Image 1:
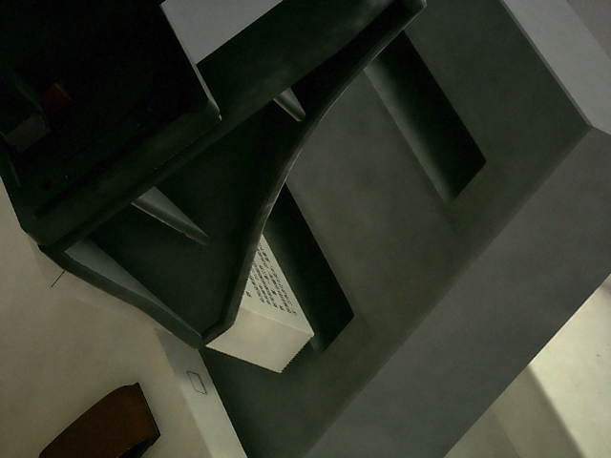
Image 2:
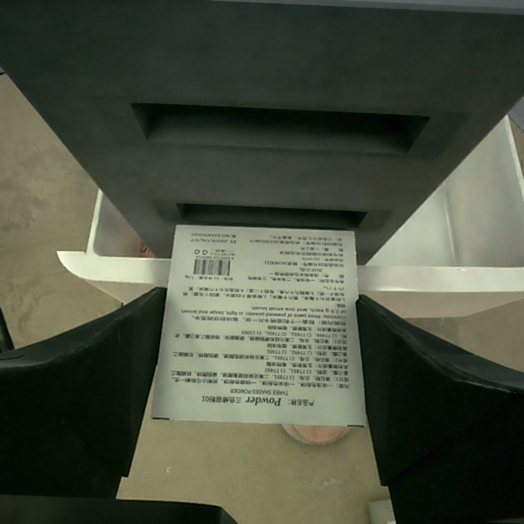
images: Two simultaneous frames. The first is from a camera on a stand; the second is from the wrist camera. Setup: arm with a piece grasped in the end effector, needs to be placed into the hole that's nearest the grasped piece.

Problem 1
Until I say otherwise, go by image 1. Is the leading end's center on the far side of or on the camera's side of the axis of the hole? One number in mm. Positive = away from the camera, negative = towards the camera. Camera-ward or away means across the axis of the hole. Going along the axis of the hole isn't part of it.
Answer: +7.1
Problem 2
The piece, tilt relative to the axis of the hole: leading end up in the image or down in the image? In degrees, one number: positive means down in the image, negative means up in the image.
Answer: +1.3
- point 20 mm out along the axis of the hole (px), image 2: (269, 260)
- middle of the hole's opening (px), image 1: (286, 239)
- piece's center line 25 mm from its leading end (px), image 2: (263, 287)
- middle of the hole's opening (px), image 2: (271, 216)
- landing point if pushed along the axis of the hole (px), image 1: (261, 263)
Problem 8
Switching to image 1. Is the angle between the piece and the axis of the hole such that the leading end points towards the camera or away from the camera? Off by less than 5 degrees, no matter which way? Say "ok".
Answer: ok
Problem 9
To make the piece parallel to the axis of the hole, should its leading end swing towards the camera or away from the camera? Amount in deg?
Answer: 1.1 degrees towards
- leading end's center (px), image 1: (249, 258)
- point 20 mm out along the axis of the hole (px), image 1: (231, 218)
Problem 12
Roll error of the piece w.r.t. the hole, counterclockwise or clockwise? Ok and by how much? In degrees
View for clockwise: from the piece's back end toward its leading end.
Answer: 0.3 degrees counterclockwise
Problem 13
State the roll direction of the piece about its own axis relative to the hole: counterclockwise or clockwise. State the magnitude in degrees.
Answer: 0.3 degrees counterclockwise
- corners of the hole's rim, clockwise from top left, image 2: (175, 202), (368, 211), (357, 227), (182, 220)
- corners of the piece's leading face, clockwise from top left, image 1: (221, 152), (315, 334), (280, 374), (189, 190)
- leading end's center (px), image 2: (264, 234)
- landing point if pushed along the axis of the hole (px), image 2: (265, 226)
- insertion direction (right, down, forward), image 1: [0.73, 0.29, 0.62]
